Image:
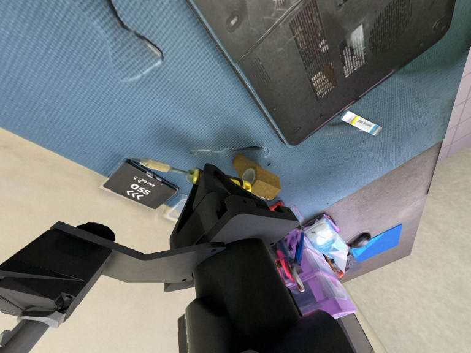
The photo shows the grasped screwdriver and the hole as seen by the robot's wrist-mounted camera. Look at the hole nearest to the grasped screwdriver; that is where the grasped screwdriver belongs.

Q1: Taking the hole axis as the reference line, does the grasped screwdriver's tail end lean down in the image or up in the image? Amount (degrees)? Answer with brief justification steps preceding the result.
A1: Leading end at (248, 189)
50 mm back along its center line: (218, 182)
If it were straight, that would be at (218, 178)
The difference has a component of 3.2 px down in the image
At about 0.81 px/mm, that's 3.2 / 0.81 = 4.0 mm
Its tail end leans asin(4.0 / 50) = 5° that way, so its leading end points up in the image
Final answer: Down, 5°
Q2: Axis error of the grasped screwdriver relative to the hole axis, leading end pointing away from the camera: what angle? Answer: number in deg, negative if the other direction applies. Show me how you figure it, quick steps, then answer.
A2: If it were straight, the grasped screwdriver would be seen about 54° from end-on
It's seen about 48° from end-on
Its tail end leans 54 - 48 = 6° towards the camera, so its leading end points away from the camera
Final answer: 6
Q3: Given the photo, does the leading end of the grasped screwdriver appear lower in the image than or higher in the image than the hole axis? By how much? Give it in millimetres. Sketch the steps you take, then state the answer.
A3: Leading end at (248, 189), hole at (247, 178)
Gap along the axis ≈ 2.8 mm
Pushed straight in, it lands at (250, 190)
Its miss has a component of 10.4 px down in the image
Scale that way ≈ 0.68 px/mm
Offset = 10.4 / 0.68 = 15.3 mm
Final answer: Lower, 15.3 mm
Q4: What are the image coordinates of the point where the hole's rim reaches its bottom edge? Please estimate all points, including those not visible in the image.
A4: (244, 186)
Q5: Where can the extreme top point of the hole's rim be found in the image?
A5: (251, 169)
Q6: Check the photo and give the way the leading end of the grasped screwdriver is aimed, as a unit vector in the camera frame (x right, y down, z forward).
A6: [0.78, 0.23, 0.58]
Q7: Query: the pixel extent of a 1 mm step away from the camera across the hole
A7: 0.4
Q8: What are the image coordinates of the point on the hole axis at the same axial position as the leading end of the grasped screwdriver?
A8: (246, 177)
